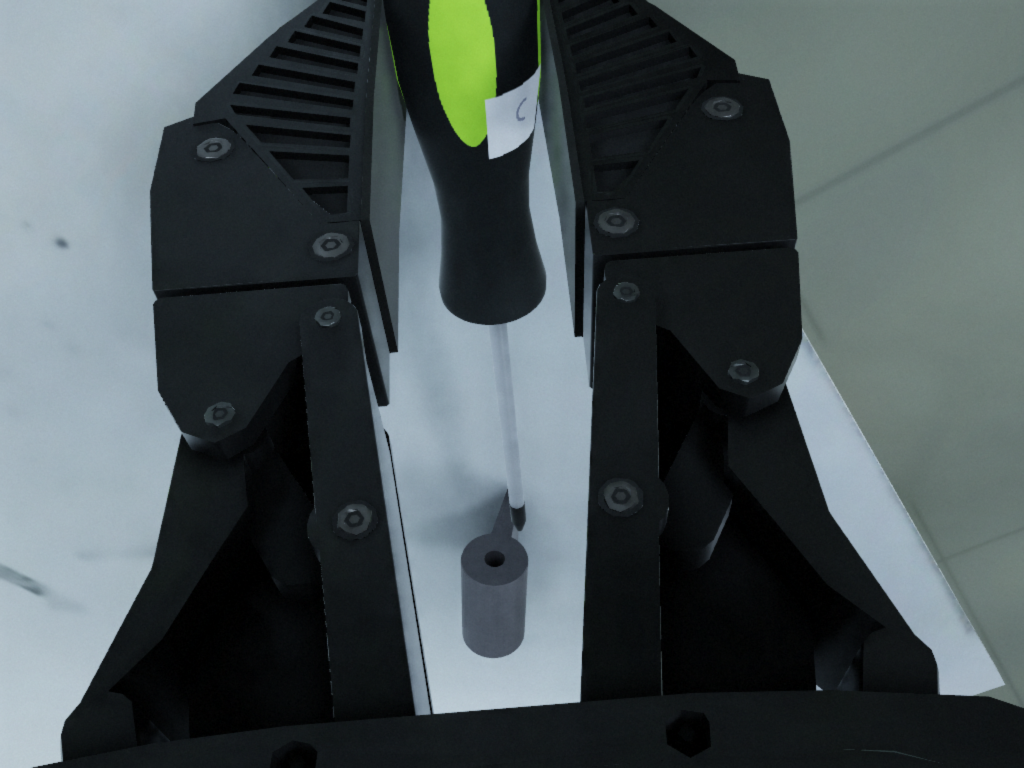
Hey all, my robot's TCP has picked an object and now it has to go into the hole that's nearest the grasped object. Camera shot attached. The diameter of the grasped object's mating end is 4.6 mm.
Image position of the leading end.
(519, 529)

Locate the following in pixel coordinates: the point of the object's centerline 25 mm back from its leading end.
(514, 482)

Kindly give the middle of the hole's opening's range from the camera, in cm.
29.6 cm

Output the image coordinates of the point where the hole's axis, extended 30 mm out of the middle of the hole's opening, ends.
(495, 493)

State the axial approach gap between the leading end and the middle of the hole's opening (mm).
16.5

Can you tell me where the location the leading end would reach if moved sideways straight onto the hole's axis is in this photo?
(495, 524)

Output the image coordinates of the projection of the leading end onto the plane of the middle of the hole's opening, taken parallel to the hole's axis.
(518, 563)

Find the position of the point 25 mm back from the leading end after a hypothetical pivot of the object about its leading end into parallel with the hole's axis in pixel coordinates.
(522, 471)

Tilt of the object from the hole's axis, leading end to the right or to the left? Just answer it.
Right

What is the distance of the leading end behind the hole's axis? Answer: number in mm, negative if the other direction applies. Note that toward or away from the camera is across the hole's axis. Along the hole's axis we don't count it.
-1.8

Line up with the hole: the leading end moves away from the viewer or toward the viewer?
Away

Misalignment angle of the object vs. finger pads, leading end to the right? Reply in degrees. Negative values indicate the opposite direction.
1

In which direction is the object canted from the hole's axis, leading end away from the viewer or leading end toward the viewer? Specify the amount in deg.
9 degrees away

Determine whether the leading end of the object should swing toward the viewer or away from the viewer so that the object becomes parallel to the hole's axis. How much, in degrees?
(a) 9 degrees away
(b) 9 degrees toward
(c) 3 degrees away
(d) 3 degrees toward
b

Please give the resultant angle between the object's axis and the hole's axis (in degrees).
11
